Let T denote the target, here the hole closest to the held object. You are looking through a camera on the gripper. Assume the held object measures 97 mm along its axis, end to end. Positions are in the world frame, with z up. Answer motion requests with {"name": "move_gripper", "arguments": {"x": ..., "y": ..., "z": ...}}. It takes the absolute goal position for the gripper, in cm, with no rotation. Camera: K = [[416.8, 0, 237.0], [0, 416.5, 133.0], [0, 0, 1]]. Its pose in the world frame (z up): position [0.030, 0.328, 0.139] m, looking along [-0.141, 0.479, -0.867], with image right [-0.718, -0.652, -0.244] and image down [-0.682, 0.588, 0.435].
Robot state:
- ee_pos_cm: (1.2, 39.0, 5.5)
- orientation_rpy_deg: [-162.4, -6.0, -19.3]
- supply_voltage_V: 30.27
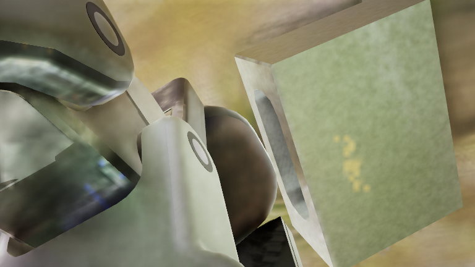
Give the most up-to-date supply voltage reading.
30.27 V
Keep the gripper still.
{"name": "move_gripper", "arguments": {"x": 1.2, "y": 39.0, "z": 5.5}}
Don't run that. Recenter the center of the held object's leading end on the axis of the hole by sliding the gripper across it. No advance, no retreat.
{"name": "move_gripper", "arguments": {"x": 0.7, "y": 39.1, "z": 5.7}}
